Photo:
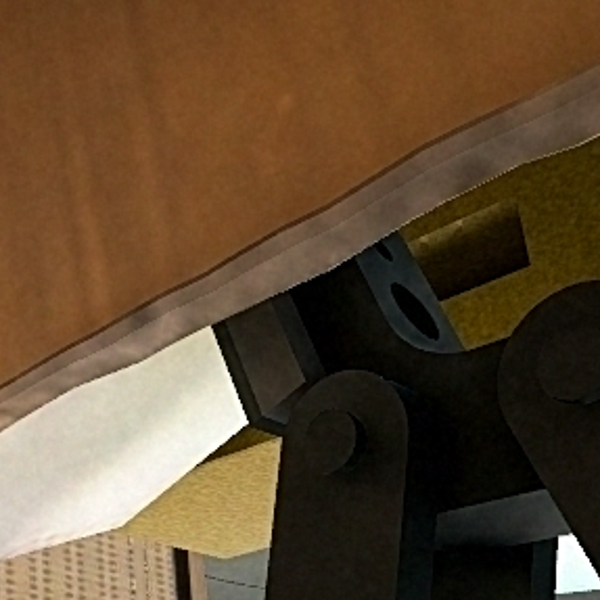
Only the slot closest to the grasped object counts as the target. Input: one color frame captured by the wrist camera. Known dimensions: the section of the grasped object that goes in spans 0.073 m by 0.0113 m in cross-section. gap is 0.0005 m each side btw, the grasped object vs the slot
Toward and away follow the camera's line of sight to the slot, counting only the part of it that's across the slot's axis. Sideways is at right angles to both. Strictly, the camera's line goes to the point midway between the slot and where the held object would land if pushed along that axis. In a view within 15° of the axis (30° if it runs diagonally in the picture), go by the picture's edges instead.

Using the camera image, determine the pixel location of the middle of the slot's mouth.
[313, 319]
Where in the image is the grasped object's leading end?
[238, 389]
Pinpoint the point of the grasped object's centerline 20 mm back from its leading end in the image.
[172, 396]
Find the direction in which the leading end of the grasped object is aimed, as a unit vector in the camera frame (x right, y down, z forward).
[0.59, -0.09, 0.80]
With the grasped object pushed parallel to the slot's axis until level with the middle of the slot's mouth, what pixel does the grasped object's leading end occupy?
[264, 400]
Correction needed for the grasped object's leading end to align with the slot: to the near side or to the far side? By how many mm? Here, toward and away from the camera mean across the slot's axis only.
1.3 mm to the near side
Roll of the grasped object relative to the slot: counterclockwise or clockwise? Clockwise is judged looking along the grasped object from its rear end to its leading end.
counterclockwise
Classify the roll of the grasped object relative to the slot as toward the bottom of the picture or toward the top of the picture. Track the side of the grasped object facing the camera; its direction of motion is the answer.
up
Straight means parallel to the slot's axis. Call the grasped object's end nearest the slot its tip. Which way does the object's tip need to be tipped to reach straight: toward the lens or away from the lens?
Toward the lens, by 15°.
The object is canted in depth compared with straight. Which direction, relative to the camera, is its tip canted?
Away from the camera
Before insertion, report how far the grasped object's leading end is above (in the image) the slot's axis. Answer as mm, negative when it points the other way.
-16.2
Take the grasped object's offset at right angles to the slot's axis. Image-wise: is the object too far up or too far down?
Too far down
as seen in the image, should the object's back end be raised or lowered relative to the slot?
it should be raised.
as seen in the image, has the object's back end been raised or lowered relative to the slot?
it's been lowered.
